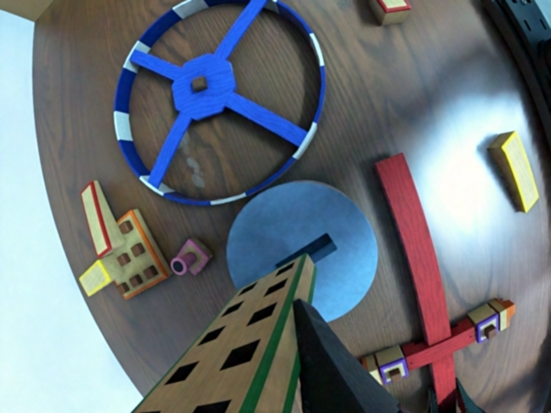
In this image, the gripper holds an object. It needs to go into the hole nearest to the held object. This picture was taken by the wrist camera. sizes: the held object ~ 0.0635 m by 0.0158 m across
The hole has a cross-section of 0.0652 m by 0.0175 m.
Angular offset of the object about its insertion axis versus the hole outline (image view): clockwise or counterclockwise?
clockwise

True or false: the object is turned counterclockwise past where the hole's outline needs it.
False

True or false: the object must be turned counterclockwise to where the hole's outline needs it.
True

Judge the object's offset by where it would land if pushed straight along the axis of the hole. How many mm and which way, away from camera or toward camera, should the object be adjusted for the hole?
10.0 mm toward the camera.

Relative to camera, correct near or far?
Near

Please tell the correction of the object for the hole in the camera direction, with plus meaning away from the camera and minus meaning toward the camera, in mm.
-10.0 mm

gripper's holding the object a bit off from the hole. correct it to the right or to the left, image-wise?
to the right

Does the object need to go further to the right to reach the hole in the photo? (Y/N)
Y

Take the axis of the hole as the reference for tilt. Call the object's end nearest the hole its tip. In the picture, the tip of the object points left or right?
right

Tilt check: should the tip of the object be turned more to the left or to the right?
left

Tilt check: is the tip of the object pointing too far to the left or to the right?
right
